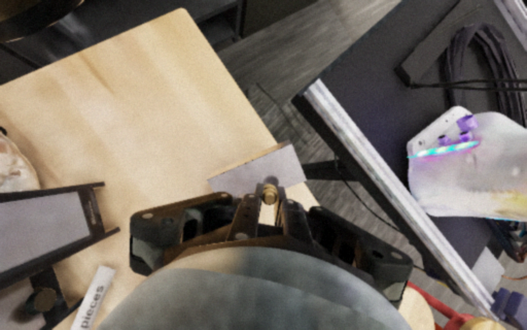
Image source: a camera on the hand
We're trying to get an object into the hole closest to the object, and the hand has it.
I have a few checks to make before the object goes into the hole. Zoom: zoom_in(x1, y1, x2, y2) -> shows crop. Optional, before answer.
zoom_in(230, 120, 340, 230)
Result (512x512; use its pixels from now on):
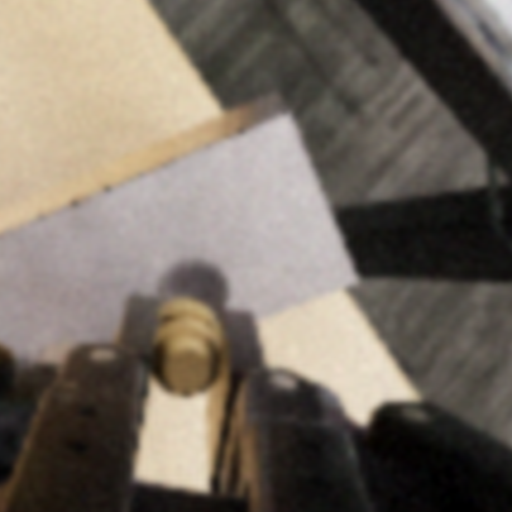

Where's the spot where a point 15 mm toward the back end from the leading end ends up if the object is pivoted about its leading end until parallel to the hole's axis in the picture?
[182, 372]

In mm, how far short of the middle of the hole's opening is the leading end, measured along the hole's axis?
Unclear from this far: probably 14 to 35 mm. A closer look would settle it.

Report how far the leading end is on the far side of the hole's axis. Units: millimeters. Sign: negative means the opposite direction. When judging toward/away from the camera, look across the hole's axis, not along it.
0.4

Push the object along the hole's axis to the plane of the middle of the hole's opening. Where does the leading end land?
[182, 294]

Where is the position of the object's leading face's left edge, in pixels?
[144, 336]

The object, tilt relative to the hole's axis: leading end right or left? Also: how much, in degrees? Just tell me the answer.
2 deg left

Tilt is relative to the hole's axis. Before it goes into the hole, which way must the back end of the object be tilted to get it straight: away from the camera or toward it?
The back end must be tilted 12° away from the camera.

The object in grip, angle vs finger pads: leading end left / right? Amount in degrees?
2 deg left

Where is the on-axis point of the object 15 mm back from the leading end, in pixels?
[184, 356]

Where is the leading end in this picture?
[182, 335]

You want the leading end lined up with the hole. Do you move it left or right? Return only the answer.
Right

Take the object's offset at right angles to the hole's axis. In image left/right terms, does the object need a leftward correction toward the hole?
No

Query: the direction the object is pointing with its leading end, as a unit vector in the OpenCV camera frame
[0.00, -0.12, 0.99]

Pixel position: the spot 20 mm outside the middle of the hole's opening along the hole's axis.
[194, 332]

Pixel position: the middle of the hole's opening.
[193, 292]
